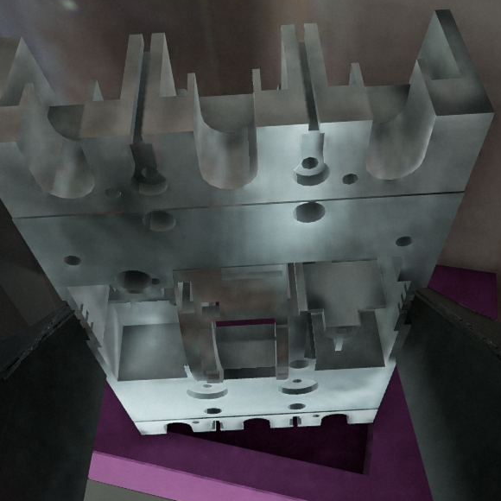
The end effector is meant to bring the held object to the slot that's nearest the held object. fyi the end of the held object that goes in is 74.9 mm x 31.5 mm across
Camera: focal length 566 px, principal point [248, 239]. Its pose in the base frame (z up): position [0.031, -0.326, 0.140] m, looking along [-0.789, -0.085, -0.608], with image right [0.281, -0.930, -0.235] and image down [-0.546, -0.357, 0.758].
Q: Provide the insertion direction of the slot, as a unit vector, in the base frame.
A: [-0.94, -0.35, 0.00]
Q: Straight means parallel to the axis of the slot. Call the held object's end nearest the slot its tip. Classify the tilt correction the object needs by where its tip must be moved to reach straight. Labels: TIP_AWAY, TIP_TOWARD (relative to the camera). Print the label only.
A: TIP_TOWARD
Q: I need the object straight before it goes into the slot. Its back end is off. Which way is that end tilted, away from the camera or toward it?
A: Toward the camera.
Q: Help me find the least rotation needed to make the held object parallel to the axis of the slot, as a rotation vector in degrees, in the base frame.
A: [-1, 3, 2]
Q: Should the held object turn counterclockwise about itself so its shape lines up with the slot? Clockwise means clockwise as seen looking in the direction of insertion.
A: no
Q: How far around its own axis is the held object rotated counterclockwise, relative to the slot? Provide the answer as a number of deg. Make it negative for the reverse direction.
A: 16
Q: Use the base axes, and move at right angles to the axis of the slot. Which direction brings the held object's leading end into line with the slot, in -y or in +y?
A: -y
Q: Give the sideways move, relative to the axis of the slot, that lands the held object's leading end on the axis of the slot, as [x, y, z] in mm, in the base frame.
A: [0.7, -1.9, 4.1]
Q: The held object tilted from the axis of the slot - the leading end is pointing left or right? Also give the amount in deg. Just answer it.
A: 0°
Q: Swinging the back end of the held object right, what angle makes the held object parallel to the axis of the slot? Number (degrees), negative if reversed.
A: 0
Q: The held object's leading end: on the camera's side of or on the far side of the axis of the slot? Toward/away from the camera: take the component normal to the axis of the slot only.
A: far side
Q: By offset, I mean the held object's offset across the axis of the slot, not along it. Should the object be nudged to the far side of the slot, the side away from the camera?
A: No
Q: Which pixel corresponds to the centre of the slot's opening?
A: [258, 399]
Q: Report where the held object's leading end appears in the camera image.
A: [254, 383]
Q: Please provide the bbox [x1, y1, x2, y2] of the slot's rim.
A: [133, 335, 379, 475]
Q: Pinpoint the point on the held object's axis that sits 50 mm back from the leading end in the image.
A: [247, 311]
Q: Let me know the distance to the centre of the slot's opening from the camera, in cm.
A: 19.9 cm
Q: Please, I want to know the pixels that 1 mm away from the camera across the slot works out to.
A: 2.8
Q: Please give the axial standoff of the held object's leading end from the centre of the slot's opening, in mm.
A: 2.8 mm
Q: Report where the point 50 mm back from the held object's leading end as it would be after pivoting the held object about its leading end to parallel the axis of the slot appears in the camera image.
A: [245, 302]
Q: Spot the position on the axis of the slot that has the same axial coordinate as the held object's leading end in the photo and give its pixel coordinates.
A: [257, 395]
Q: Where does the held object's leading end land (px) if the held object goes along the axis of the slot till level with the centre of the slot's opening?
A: [255, 386]
